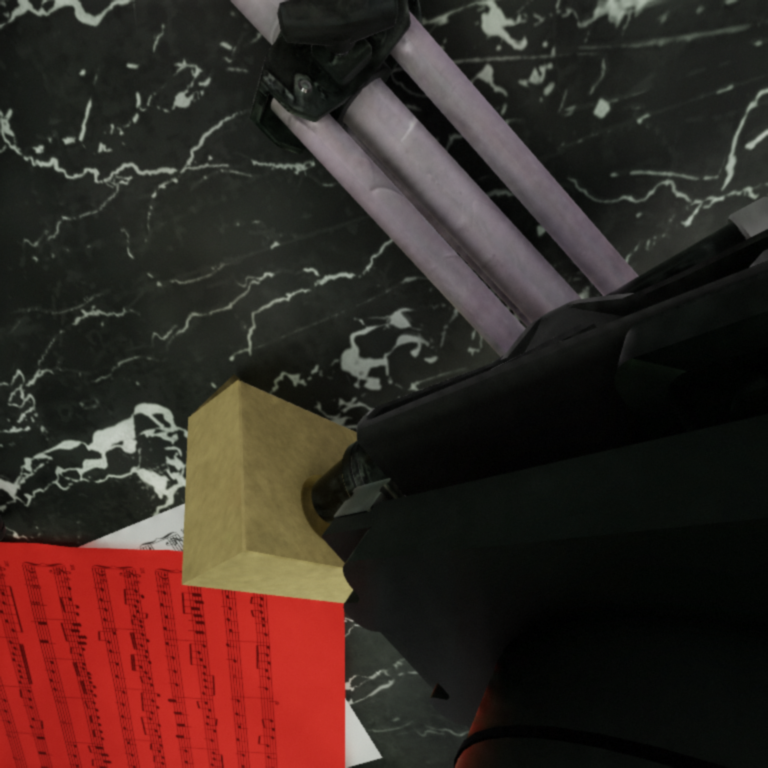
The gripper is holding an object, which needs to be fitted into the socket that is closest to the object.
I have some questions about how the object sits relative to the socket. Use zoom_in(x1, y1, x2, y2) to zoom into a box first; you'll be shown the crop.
zoom_in(230, 430, 390, 590)
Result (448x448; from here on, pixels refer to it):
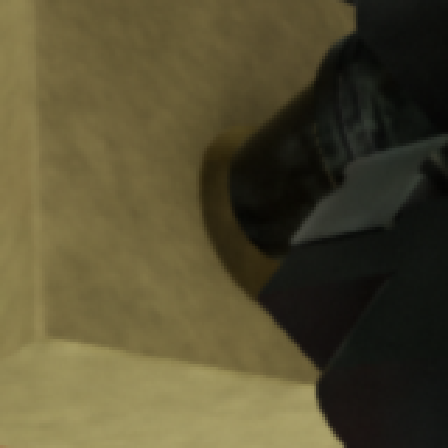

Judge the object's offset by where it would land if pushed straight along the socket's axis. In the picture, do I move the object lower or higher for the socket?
Move it lower in the picture.

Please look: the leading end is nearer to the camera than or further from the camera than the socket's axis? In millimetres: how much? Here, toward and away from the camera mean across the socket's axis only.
Nearer, 0.8 mm

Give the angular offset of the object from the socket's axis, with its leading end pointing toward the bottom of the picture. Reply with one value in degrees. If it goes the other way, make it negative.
-2

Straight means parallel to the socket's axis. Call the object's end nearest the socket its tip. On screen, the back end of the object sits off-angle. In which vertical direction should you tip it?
Up

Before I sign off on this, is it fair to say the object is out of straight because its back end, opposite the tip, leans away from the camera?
No

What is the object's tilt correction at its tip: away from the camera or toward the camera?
The tip needs 5° toward the camera.
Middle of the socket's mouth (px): (273,218)
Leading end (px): (271,201)
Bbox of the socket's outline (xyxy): [198, 125, 342, 317]
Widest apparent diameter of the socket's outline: 205 px
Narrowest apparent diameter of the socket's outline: 127 px
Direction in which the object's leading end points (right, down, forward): [-0.73, 0.44, 0.52]
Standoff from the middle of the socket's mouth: 1.6 mm
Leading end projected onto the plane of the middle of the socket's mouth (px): (263,206)
